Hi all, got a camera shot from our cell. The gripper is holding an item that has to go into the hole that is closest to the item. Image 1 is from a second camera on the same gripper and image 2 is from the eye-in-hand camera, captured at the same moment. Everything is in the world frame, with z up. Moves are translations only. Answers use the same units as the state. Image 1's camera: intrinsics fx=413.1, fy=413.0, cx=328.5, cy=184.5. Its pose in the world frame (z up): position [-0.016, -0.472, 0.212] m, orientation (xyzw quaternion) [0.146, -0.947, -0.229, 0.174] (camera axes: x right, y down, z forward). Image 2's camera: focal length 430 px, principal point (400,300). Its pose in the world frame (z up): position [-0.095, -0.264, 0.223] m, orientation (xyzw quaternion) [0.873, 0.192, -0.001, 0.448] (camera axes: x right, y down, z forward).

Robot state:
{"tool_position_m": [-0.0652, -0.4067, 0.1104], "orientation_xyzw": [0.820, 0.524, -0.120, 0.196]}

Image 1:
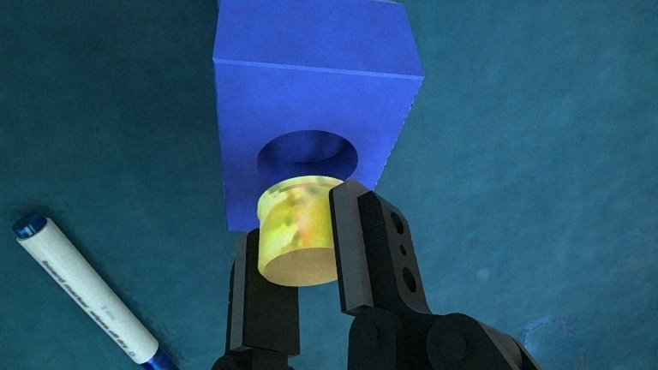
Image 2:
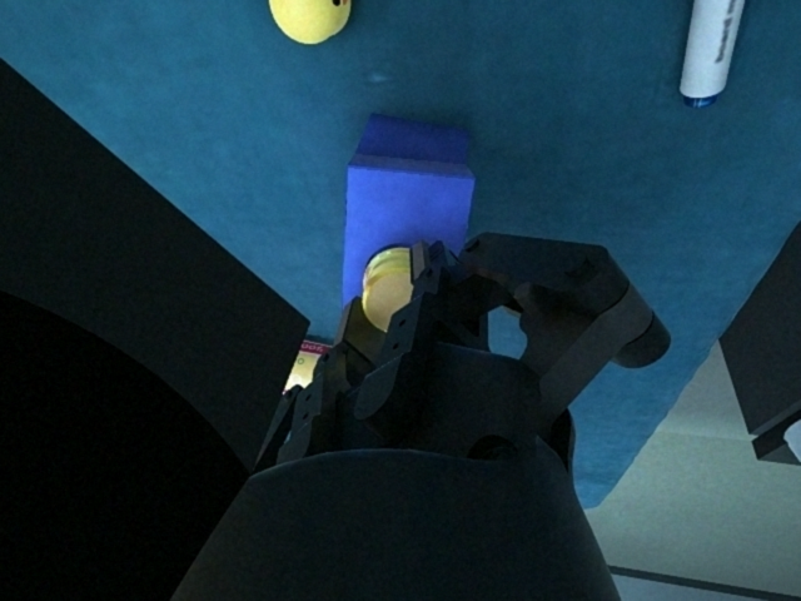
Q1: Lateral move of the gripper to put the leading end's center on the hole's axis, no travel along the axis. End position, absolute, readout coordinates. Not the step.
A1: [-0.0640, -0.4098, 0.1120]
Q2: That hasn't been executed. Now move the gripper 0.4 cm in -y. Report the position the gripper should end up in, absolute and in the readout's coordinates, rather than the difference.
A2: [-0.0652, -0.4107, 0.1104]
